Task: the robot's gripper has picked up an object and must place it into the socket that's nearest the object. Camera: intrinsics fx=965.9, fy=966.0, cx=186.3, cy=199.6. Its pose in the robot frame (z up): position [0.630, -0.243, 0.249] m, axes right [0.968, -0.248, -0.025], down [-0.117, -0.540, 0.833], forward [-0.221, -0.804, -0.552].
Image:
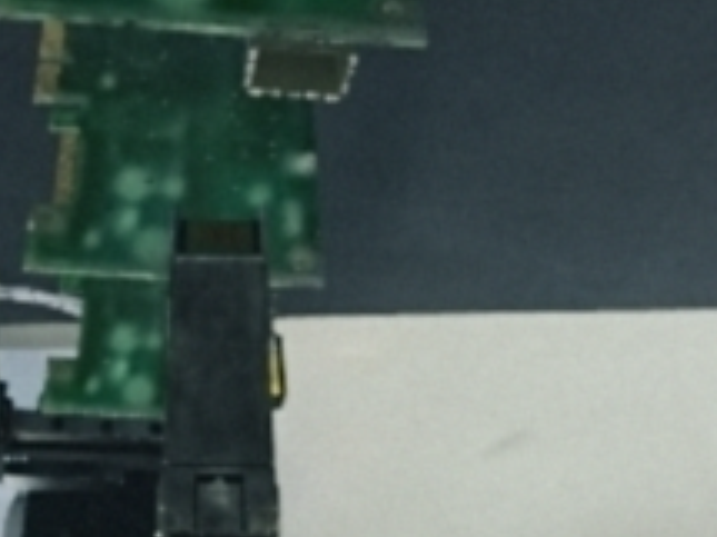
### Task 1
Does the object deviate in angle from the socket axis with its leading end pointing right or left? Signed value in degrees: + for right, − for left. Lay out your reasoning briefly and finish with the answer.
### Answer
Leading end at [219, 214]
30 mm back along its center line: [219, 404]
If it were straight, that would be at [218, 411]
The difference has a component of 2.2 px right
At about 7.83 px/mm, that's 2.2 / 7.83 = 0.3 mm
Its rear end leans asin(0.3 / 30) = 1° that way, so its leading end points left
Final answer: -1

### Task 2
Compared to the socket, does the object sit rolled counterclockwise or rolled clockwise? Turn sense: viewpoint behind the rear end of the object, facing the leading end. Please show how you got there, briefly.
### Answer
Across its leading end, its midline runs from [172, 215] to [266, 214]
Matched to the socket, that would run from [172, 211] to [266, 217]
So it's rolled about 7° counterclockwise
Final answer: Counterclockwise

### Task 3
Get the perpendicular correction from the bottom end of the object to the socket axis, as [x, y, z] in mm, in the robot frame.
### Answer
[13.4, 5.5, 0.0]

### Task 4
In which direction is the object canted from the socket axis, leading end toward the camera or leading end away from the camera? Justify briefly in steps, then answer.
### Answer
Leading end at [219, 214]
30 mm back along its center line: [219, 404]
If it were straight, that would be at [218, 411]
The difference has a component of 6.0 px toward the camera
At about 2.95 px/mm, that's 6.0 / 2.95 = 2.0 mm
Its rear end leans asin(2.0 / 30) = 4° that way, so its leading end points away from the camera
Final answer: Away

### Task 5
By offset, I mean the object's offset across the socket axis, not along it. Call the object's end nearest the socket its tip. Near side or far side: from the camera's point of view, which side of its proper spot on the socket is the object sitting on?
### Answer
Far side

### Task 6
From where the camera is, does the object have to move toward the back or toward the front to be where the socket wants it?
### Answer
front

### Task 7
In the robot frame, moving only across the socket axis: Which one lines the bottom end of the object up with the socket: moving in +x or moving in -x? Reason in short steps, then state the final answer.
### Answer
Move right ≈ 12.2 mm, along [0.98, -0.17, 0.00]
Move away from the camera ≈ -7.8 mm, along [-0.17, -0.98, 0.00]
x: 12.2 × 0.98 + -7.8 × -0.17 = 13.3 mm
Final answer: +x

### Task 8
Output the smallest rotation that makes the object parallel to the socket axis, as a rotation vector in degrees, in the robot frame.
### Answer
[4, -1, 0]

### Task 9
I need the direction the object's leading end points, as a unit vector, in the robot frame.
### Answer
[-0.02, -0.06, -1.00]

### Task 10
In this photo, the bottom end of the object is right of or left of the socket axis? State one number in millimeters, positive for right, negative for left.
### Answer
-12.2

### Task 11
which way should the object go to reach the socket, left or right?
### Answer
right
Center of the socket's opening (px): [299, 72]
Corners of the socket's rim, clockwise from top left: [257, 47], [353, 54], [339, 96], [248, 90]
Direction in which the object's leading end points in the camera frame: [0.02, -0.79, 0.61]
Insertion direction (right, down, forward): [0.03, -0.83, 0.55]
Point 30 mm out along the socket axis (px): [308, 245]
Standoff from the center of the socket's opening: 19.9 mm
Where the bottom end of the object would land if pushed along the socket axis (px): [220, 108]
